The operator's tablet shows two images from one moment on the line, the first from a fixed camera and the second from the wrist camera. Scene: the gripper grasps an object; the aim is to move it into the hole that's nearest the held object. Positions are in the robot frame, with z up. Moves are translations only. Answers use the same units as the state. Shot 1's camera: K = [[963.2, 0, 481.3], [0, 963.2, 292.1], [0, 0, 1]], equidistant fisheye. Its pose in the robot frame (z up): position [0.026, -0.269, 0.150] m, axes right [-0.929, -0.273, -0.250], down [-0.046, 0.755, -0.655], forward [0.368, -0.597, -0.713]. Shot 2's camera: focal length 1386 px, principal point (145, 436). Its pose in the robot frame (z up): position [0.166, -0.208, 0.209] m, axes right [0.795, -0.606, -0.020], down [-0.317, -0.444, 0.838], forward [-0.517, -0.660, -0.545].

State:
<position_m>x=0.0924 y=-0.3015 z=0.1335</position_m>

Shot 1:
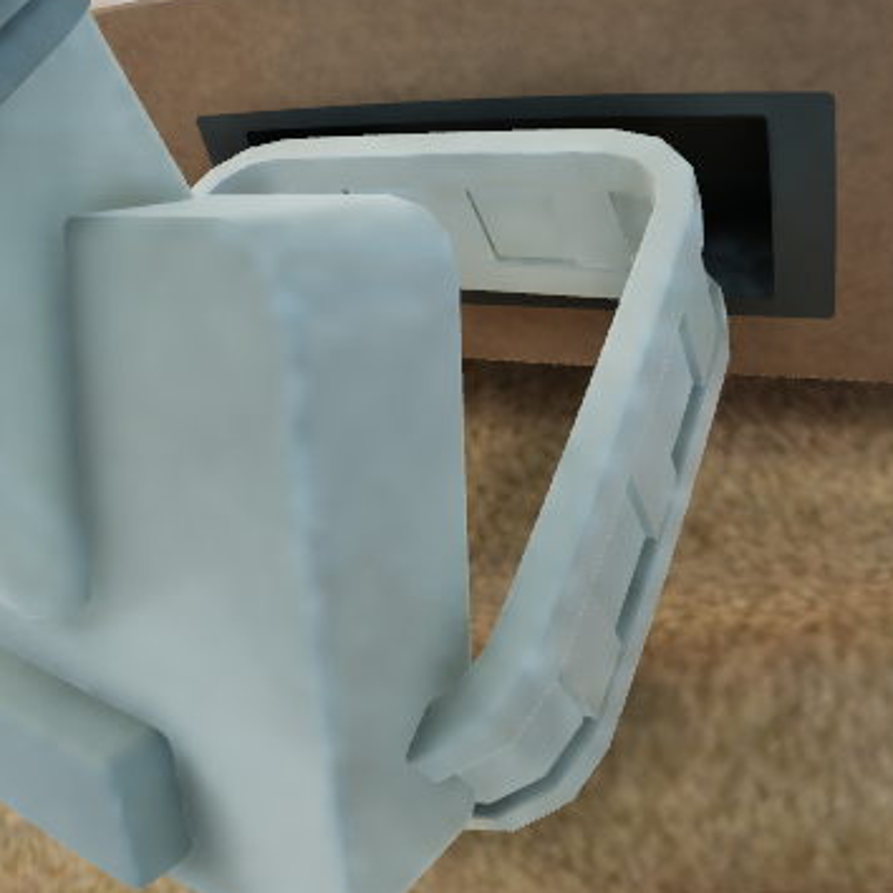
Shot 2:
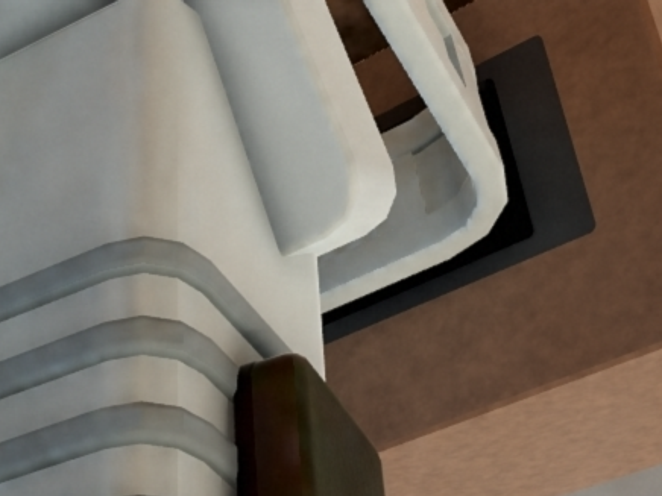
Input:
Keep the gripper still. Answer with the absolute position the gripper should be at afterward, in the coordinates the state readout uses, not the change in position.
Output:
x=0.0924 y=-0.3015 z=0.1335

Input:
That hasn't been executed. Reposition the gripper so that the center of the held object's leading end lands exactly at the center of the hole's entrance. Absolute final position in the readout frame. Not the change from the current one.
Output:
x=0.0903 y=-0.3058 z=0.1284
